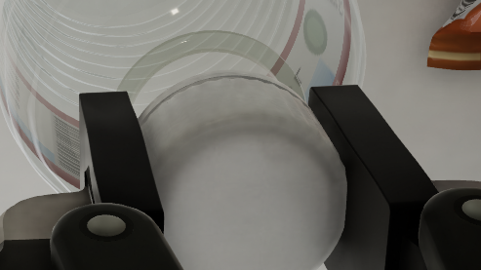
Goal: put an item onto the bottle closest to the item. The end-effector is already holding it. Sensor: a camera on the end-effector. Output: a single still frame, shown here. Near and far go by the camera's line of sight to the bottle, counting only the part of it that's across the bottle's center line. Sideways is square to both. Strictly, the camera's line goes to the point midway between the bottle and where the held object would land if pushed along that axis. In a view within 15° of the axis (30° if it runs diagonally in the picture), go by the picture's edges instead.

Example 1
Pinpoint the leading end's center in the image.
(223,165)
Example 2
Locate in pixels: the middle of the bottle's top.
(208,129)
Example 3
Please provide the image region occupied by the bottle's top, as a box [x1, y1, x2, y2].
[108, 33, 309, 220]
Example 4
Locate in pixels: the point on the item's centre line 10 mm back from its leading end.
(236,195)
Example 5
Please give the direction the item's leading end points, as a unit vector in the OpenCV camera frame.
[-0.03, -0.38, 0.92]
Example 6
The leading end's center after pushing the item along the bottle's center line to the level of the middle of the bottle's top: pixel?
(212,140)
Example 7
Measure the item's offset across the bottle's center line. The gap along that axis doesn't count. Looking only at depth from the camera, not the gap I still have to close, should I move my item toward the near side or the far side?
Toward the near side.
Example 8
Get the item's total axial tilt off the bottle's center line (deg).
1°
